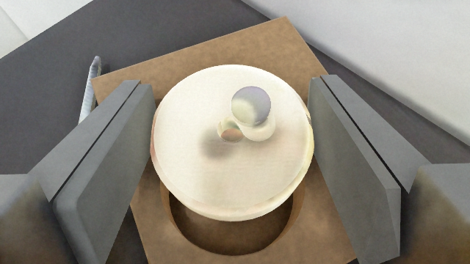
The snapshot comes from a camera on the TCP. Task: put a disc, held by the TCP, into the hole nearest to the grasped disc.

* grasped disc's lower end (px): [232, 147]
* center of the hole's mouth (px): [233, 177]
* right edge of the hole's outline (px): [305, 185]
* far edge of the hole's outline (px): [239, 114]
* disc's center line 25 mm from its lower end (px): [230, 102]
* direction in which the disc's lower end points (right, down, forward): [0.01, 0.41, 0.91]
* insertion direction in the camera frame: [-0.04, 0.43, 0.90]
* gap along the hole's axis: 7 mm
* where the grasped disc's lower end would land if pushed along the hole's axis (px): [231, 155]
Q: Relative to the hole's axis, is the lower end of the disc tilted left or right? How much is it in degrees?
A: right, 3°
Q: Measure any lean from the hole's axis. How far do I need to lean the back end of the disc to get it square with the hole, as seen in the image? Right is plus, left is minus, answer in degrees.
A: 3°
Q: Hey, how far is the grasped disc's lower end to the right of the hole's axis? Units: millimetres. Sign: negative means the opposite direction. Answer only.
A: -1
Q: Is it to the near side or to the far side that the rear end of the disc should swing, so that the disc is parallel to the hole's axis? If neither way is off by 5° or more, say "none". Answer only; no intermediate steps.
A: none
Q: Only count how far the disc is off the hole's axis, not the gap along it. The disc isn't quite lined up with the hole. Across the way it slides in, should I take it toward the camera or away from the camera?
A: toward
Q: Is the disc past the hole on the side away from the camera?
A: Yes
